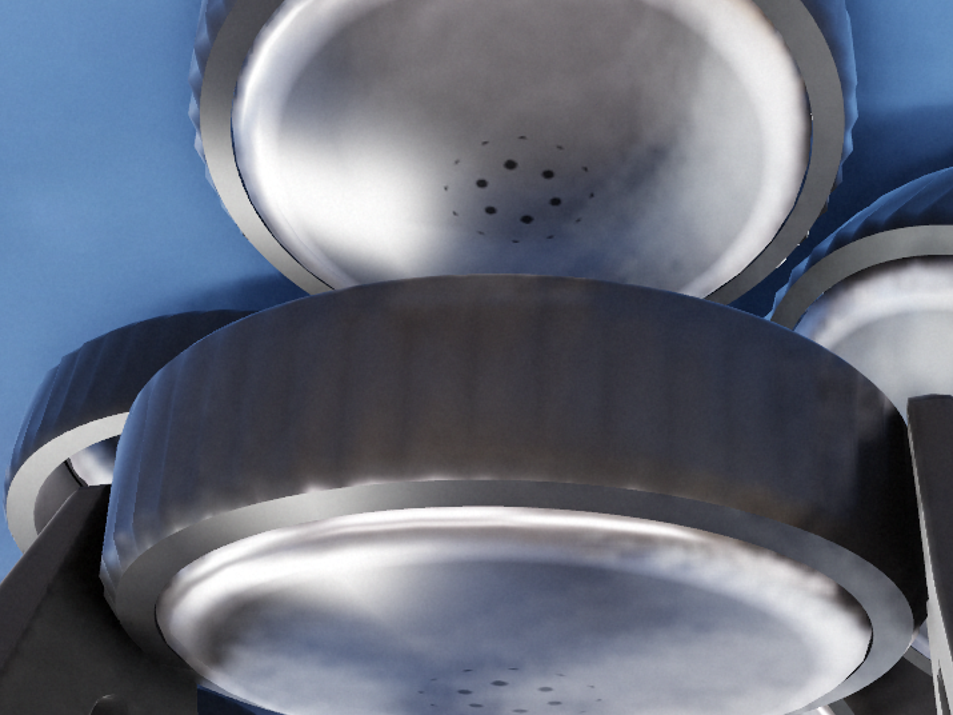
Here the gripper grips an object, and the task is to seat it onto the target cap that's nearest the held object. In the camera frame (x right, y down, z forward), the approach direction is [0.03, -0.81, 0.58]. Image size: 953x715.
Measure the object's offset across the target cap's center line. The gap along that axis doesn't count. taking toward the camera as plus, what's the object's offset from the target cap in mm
-2.5 mm

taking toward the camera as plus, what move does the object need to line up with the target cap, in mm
+2.5 mm

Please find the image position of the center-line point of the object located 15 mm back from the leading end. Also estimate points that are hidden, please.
(510, 678)

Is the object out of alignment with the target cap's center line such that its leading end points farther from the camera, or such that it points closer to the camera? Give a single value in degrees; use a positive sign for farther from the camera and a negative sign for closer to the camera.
-8

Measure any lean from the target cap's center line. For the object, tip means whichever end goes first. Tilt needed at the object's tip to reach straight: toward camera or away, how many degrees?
Away, 8°

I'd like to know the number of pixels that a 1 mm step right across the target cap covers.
11.9

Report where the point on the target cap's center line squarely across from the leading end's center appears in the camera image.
(509, 463)

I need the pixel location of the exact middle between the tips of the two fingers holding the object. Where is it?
(507, 483)

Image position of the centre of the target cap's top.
(519, 193)

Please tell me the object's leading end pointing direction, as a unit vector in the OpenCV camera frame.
[0.03, -0.88, 0.47]

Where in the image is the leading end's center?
(516, 482)

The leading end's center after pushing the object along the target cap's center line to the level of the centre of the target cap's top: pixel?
(525, 214)

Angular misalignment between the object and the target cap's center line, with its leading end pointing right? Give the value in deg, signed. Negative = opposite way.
0

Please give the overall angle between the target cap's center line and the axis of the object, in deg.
8°
